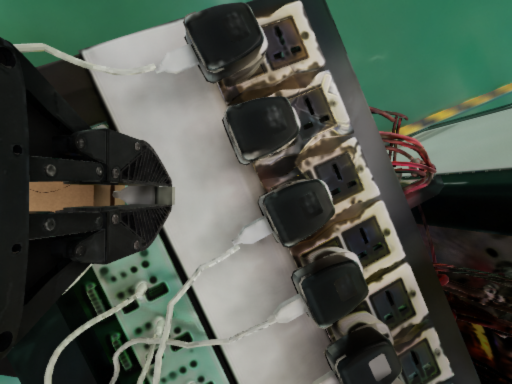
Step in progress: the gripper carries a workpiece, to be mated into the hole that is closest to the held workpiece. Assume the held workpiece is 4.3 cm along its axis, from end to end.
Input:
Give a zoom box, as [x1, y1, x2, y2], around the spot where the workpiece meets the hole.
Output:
[70, 130, 190, 250]
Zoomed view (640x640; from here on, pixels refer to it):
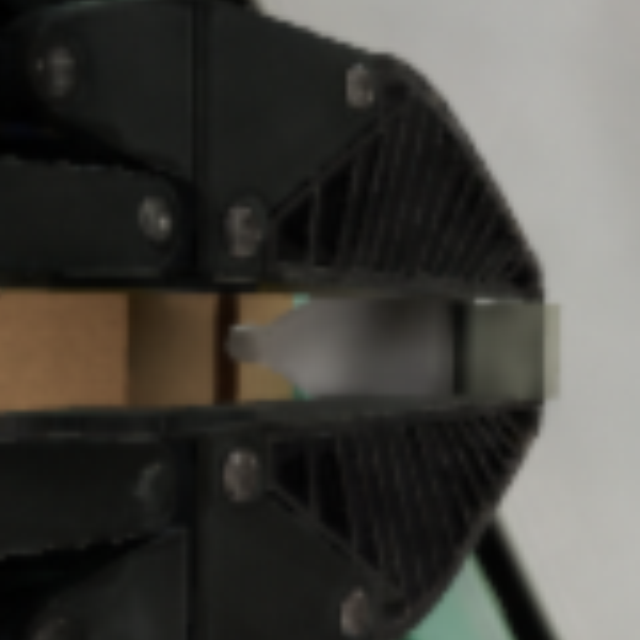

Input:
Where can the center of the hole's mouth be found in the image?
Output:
(226, 356)

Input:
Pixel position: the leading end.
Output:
(238, 343)

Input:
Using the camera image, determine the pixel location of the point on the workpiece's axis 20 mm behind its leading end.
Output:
(382, 347)

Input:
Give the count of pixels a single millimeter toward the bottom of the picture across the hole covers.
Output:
7.4

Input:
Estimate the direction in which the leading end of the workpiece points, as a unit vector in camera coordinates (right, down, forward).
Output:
[-0.99, -0.02, 0.14]

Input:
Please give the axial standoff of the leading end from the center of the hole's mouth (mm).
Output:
4 mm

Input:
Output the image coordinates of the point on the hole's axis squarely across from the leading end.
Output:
(255, 356)

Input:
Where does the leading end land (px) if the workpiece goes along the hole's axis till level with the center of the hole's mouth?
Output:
(208, 343)

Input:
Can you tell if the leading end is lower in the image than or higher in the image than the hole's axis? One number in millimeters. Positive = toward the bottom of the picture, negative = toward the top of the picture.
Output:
-2

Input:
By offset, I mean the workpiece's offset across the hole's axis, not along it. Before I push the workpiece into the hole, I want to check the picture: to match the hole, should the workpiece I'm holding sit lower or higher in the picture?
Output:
lower

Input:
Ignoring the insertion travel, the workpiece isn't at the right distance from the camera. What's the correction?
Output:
Move it farther from the camera.

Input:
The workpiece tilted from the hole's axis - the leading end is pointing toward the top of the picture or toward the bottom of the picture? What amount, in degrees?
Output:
up, 1°

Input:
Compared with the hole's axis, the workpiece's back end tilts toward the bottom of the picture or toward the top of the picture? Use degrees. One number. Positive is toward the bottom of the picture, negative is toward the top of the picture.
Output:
1

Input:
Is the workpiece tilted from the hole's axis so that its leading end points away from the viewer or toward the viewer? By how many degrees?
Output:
away, 22°

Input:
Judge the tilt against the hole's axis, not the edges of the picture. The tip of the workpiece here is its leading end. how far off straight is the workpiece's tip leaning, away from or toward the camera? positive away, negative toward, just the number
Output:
+22°
